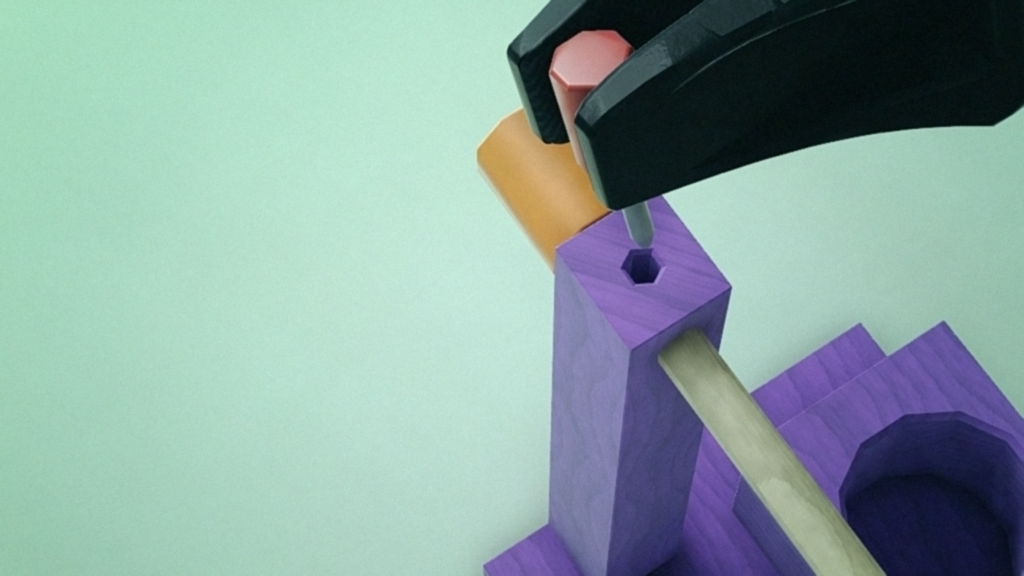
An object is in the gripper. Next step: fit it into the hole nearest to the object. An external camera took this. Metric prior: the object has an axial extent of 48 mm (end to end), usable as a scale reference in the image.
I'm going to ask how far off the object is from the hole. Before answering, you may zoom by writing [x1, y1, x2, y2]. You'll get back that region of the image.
[580, 200, 700, 320]
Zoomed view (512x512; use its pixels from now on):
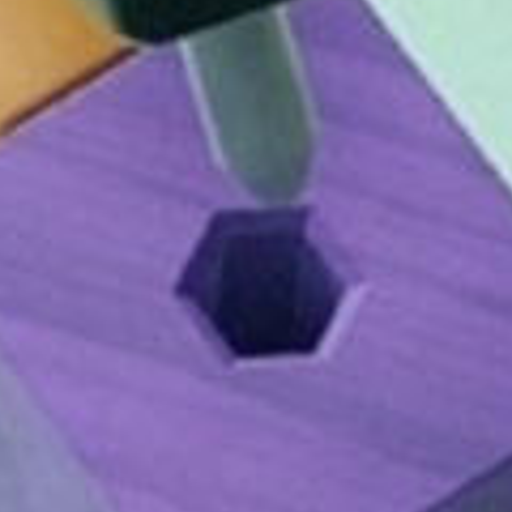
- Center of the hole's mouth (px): (270, 288)
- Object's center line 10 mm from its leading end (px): (234, 35)
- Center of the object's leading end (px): (280, 190)
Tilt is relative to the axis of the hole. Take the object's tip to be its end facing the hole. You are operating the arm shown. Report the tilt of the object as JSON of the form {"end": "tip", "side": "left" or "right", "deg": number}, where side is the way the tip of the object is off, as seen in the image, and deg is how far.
{"end": "tip", "side": "right", "deg": 14.5}
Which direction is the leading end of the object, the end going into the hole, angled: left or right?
right
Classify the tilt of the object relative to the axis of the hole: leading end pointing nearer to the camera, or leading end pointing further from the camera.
Nearer
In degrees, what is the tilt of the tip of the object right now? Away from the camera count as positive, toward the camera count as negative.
-13.6°
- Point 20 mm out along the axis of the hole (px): (293, 86)
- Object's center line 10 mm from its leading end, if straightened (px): (292, 87)
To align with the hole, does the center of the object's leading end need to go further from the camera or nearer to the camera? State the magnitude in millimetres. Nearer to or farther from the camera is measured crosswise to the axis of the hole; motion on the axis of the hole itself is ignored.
Nearer, 0.2 mm
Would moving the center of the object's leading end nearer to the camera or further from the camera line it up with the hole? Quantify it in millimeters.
Nearer, 0.2 mm
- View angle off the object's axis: 40.2°
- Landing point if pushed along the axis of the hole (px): (270, 284)
